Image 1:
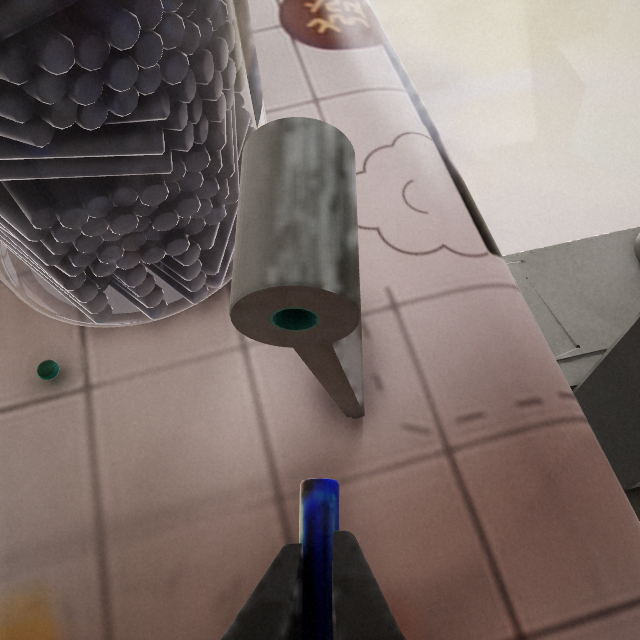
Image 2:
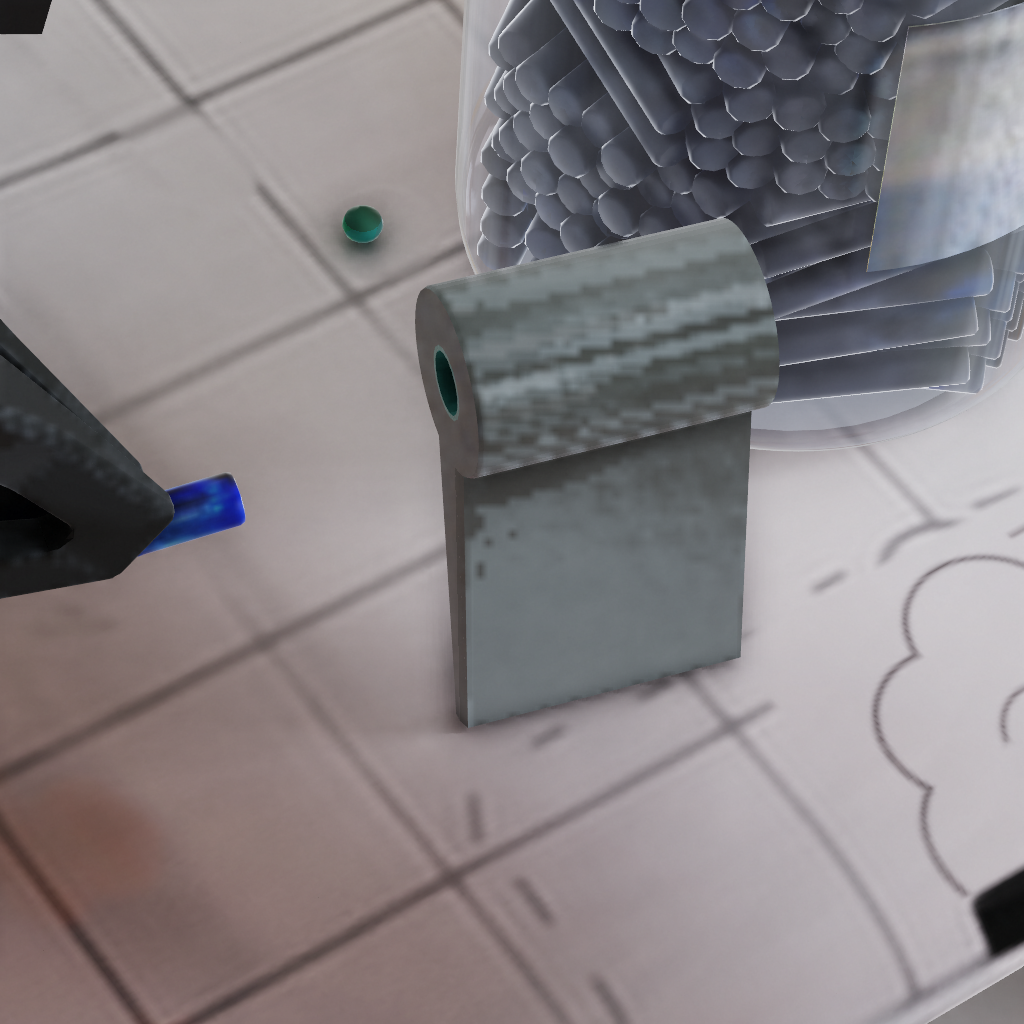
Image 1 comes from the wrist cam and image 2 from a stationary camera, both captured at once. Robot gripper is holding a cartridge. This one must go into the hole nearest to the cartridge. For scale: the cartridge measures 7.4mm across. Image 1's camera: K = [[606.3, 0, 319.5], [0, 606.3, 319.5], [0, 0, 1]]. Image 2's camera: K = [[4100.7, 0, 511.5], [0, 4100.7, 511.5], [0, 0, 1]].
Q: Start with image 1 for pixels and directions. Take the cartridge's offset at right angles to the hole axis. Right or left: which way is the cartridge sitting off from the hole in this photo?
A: right

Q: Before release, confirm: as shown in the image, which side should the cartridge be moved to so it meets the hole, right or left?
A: Left

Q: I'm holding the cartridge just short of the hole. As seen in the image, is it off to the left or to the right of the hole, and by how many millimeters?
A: To the right, 5.2 mm

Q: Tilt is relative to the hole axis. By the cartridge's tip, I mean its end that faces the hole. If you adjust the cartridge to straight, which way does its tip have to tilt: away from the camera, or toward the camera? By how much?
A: Away from the camera, 6 degrees

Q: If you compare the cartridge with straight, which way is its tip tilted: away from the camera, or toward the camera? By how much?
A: Toward the camera, 6 degrees

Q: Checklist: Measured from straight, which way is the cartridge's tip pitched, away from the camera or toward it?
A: The tip is pitched 6° toward the camera.

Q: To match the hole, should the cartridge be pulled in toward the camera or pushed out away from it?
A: Pulled in
